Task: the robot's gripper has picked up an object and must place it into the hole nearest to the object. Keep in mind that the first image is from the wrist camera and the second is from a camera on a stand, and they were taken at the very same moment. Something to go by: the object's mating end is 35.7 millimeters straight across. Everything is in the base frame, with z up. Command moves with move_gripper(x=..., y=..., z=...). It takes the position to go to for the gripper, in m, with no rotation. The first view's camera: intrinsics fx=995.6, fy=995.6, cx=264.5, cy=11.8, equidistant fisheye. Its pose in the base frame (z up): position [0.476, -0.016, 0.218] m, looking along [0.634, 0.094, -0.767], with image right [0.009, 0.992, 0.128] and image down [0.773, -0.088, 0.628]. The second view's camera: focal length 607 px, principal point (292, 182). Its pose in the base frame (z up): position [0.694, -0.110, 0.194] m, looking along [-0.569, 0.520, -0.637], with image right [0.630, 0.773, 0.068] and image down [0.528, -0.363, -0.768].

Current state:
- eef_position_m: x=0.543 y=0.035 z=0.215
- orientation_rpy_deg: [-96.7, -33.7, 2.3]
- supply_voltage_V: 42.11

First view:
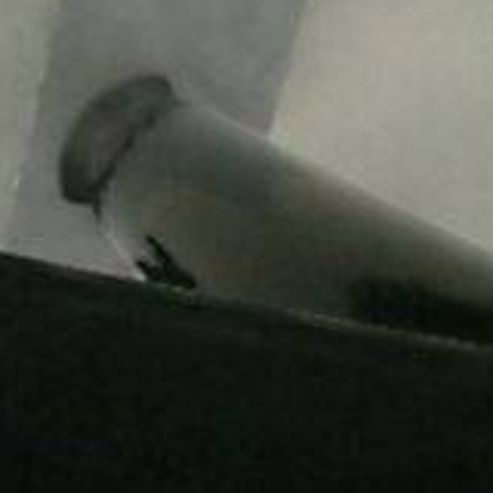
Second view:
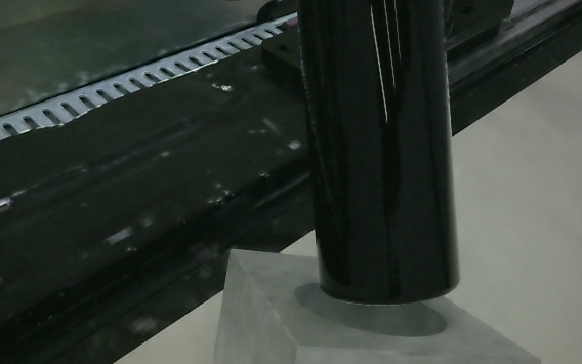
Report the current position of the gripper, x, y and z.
x=0.543 y=0.035 z=0.215
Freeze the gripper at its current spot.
move_gripper(x=0.543, y=0.035, z=0.215)
